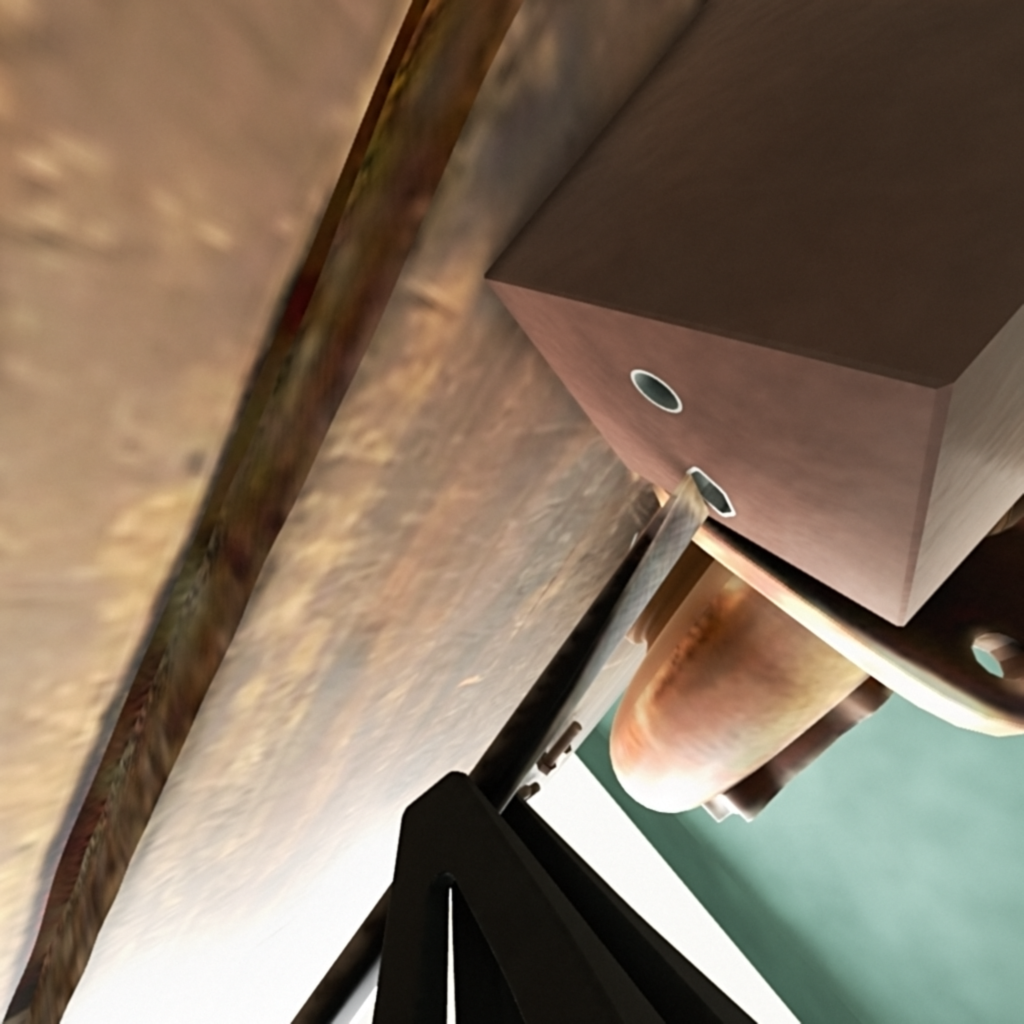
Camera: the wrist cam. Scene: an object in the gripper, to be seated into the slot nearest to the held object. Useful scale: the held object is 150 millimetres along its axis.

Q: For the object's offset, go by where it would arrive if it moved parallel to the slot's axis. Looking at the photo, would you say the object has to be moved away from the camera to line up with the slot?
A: No
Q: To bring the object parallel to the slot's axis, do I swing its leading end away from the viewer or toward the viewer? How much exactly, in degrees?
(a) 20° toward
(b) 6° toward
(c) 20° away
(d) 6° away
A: b
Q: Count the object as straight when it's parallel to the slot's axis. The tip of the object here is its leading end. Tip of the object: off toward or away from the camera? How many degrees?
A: Away, 6°
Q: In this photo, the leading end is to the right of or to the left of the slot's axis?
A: Left
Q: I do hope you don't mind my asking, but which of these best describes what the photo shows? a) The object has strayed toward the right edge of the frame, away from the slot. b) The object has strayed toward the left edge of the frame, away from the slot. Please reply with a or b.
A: b
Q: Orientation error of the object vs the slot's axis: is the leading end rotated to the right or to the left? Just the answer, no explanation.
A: Left
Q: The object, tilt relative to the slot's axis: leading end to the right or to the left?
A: Left
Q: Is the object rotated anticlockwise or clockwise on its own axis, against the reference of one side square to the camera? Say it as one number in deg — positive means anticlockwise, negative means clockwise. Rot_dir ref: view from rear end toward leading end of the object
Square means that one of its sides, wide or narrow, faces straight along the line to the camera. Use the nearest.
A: 28
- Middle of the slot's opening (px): [710, 493]
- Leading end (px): [698, 494]
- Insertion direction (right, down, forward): [0.64, -0.76, -0.04]
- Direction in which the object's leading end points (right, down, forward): [0.60, -0.79, 0.09]
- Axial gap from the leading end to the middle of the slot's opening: 0.9 mm
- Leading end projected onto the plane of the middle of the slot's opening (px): [701, 491]
